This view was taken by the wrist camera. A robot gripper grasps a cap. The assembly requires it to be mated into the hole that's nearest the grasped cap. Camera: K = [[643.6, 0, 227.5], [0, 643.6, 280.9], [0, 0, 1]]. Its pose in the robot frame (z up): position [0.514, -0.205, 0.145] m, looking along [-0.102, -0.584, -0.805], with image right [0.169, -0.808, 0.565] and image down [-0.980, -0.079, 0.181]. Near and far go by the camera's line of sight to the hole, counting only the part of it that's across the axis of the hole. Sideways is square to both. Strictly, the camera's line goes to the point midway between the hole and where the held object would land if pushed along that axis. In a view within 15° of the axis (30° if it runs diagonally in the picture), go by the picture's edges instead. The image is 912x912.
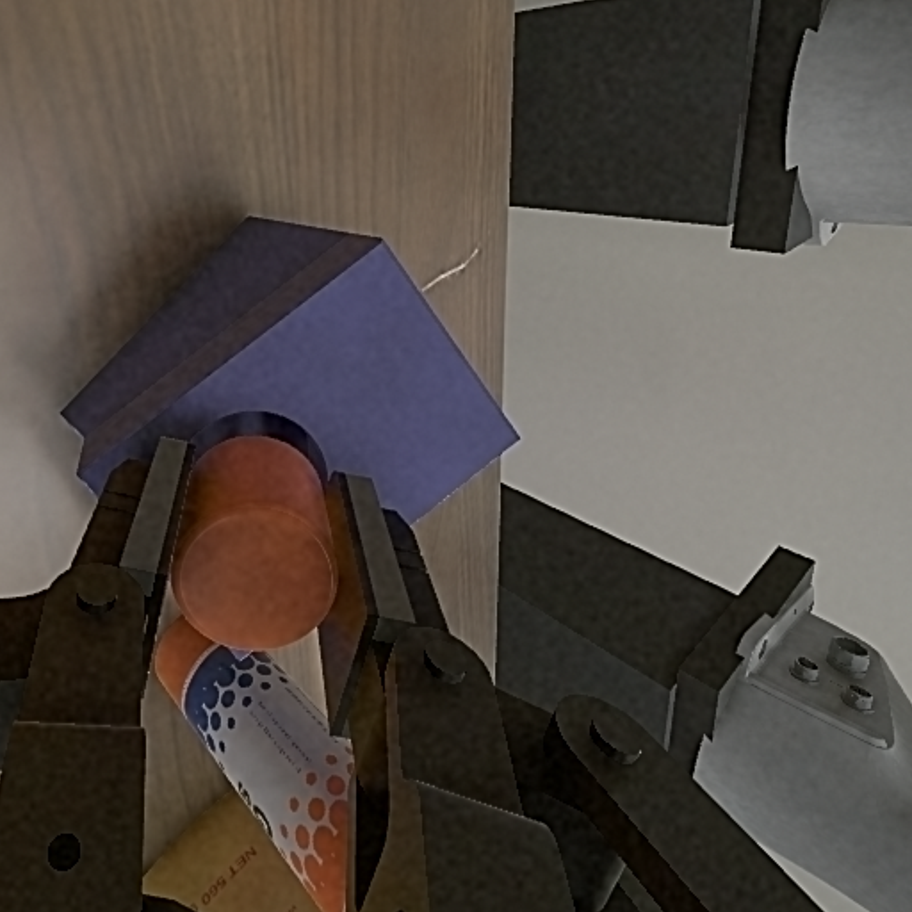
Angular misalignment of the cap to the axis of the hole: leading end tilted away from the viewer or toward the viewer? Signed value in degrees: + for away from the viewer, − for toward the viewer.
-1

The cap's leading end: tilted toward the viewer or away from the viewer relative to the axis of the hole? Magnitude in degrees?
1° toward

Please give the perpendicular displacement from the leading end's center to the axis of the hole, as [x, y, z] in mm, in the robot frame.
[0.4, -0.1, 0.0]

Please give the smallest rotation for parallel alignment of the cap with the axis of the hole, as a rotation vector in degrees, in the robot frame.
[9, 6, -3]

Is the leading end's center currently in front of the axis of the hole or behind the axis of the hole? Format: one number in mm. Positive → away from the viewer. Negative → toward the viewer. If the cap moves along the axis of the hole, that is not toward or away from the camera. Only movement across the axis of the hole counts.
0

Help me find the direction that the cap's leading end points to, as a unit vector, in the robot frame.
[0.11, -0.58, -0.80]

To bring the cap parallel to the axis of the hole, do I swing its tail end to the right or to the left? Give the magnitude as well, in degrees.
11° right

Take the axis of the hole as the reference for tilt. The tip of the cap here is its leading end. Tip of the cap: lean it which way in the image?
Left

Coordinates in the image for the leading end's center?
(253, 499)

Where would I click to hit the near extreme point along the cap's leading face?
(229, 438)

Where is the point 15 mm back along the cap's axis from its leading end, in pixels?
(253, 546)

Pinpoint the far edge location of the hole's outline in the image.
(276, 556)

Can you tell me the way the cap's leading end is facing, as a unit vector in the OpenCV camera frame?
[0.04, -0.20, 0.98]

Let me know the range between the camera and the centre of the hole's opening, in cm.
13.7 cm

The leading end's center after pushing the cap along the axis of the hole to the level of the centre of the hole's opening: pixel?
(249, 490)
